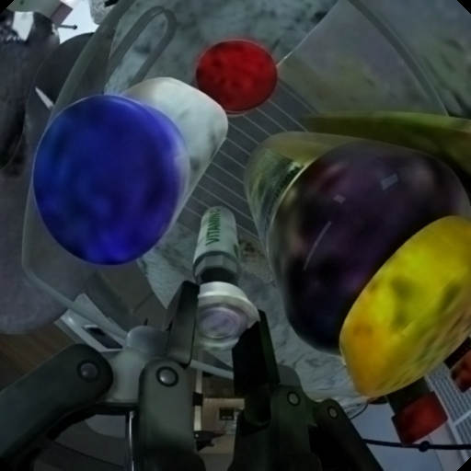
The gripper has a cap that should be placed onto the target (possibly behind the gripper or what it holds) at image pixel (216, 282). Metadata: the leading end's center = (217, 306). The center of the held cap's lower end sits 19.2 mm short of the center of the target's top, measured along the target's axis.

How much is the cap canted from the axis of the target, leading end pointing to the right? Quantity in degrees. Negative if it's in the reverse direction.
-2
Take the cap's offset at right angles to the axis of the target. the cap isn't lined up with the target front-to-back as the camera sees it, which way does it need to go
back, away from the camera
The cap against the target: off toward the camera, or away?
toward the camera
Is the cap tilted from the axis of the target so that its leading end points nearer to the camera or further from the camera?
Further
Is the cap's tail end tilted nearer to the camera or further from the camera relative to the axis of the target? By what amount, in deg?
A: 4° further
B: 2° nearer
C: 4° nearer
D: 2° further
C
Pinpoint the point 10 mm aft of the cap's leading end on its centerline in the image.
(217, 321)
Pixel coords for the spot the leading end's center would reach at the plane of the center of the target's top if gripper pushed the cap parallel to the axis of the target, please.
(217, 280)
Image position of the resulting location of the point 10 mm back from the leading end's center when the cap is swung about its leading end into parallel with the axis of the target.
(216, 323)
